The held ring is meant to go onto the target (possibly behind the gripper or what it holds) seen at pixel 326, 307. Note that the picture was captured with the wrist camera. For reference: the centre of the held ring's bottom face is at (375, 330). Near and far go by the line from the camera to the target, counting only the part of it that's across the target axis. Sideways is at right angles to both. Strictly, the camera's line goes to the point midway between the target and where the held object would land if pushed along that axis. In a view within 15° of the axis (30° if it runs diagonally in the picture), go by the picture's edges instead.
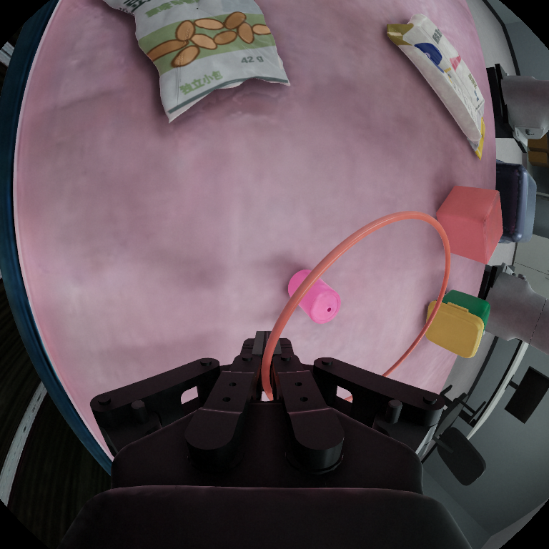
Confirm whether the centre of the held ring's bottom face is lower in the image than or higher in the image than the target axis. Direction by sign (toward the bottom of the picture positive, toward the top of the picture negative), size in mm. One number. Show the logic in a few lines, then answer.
Leading end at (375, 330), target at (326, 307)
Gap along the axis ≈ 49.0 mm
Pushed straight on, it lands at (332, 299)
Its miss has a component of 10.0 px toward the top of the picture
Scale that way ≈ 1.35 px/mm
Offset = 10.0 / 1.35 = 7.4 mm
=> -7.4

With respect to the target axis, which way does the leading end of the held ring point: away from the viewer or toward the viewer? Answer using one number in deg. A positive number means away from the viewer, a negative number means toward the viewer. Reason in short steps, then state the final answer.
Leading end at (375, 330)
10 mm back along its center line: (386, 340)
If it were straight, that would be at (386, 338)
The difference has a component of 1.4 px away from the viewer
At about 0.9 px/mm, that's 1.4 / 0.9 = 1.6 mm
Its rear end leans asin(1.6 / 10) = 9° that way, so its leading end points toward the viewer
=> -9

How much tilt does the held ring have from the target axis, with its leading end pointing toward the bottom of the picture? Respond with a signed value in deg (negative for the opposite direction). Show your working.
Leading end at (375, 330)
10 mm back along its center line: (386, 340)
If it were straight, that would be at (386, 338)
The difference has a component of 1.7 px toward the bottom of the picture
At about 1.76 px/mm, that's 1.7 / 1.76 = 1.0 mm
Its rear end leans asin(1.0 / 10) = 6° that way, so its leading end points toward the top of the picture
=> -6
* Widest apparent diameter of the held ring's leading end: 242 px
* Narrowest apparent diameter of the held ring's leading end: 126 px
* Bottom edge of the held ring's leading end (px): (295, 410)
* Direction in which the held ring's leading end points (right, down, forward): [-0.39, -0.45, 0.80]
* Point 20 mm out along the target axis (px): (341, 319)
